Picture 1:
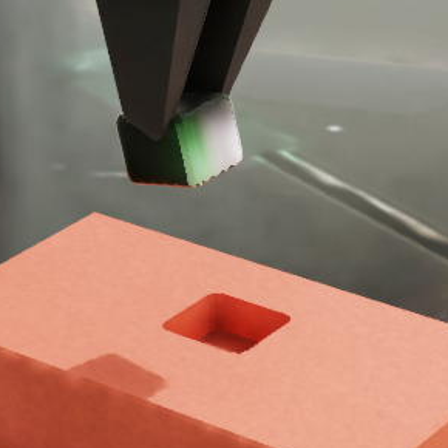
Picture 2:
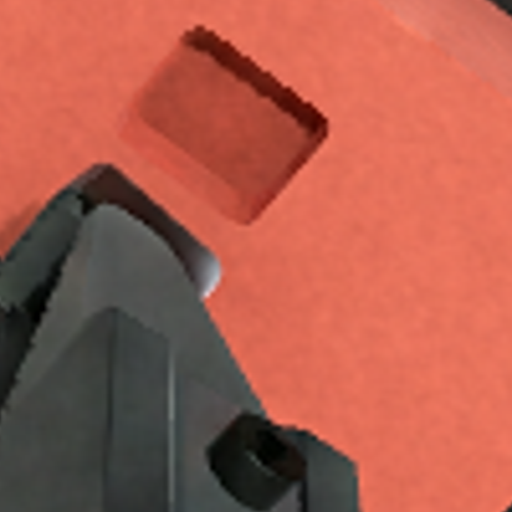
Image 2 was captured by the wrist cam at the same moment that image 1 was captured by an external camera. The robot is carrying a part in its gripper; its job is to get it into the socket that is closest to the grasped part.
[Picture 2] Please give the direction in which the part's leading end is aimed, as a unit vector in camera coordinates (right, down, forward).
[0.40, -0.17, 0.90]

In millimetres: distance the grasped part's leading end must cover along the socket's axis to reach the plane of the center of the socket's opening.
26 mm

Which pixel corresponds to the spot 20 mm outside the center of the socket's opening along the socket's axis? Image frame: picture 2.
(189, 216)

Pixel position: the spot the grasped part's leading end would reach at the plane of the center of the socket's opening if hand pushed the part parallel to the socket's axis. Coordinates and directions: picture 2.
(174, 139)

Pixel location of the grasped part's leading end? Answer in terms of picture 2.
(127, 257)

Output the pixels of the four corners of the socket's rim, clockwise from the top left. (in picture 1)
(156, 327), (214, 290), (296, 317), (239, 355)

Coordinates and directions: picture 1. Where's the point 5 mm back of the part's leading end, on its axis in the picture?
(180, 142)

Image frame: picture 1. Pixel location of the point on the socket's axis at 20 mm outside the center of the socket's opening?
(219, 203)

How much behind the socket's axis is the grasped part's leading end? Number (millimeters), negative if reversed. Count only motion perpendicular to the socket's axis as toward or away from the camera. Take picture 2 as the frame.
3

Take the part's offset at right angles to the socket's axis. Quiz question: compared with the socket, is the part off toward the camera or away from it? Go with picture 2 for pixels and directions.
Away from it

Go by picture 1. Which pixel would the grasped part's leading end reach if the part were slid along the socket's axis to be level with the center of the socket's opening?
(197, 327)

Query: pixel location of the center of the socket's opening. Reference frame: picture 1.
(226, 322)

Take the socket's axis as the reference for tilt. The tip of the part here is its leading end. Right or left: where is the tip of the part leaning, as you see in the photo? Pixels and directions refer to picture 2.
right

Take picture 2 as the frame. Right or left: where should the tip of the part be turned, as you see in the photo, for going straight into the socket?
left

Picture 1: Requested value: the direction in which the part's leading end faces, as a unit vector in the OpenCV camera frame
[0.18, 0.90, 0.39]

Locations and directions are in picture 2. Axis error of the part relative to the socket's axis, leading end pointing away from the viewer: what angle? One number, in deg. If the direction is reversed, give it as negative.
4

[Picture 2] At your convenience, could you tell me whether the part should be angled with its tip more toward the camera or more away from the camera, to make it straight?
Toward

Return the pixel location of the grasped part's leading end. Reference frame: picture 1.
(187, 174)

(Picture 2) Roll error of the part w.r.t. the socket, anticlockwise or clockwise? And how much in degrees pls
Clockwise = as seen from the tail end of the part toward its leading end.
0°

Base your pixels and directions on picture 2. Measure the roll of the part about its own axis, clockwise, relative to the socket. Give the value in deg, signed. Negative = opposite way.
0

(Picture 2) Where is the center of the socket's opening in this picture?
(221, 127)

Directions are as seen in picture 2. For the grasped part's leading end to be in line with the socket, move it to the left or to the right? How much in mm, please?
4 mm right

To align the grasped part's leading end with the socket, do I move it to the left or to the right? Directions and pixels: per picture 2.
Right
